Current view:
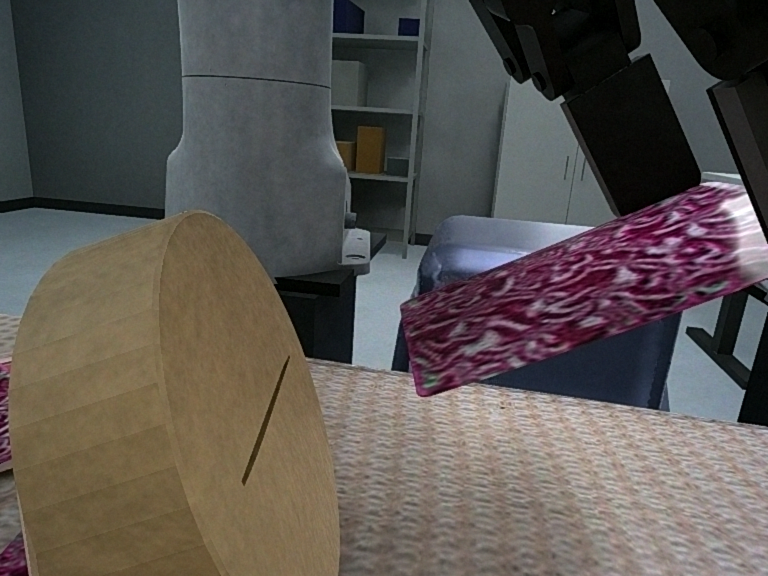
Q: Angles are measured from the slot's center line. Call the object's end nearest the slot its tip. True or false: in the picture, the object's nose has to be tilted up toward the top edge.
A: True

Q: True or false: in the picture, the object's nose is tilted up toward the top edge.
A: False

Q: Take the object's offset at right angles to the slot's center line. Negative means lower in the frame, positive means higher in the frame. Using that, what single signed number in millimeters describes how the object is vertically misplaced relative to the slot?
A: +4.6 mm
